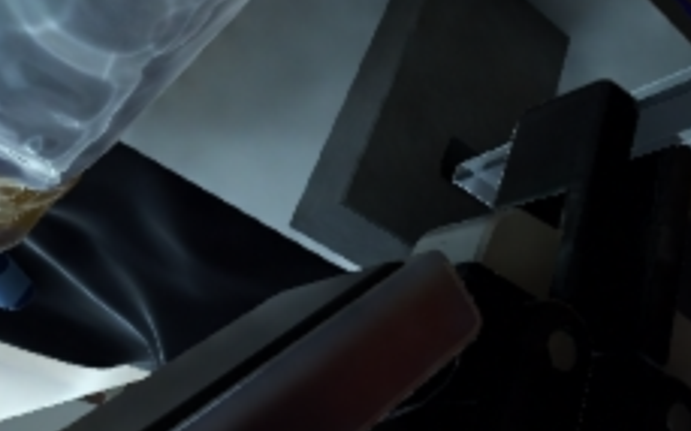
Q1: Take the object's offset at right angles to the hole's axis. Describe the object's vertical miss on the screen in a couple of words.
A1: Too far down
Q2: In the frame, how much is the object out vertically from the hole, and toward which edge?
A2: 1.9 mm, toward the bottom edge
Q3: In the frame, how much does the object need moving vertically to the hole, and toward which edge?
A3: 1.9 mm, toward the top edge
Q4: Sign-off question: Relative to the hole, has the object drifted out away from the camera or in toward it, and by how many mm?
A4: In toward the camera, 2.4 mm
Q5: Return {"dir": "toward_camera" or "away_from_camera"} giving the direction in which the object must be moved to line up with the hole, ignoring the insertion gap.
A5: {"dir": "away_from_camera"}
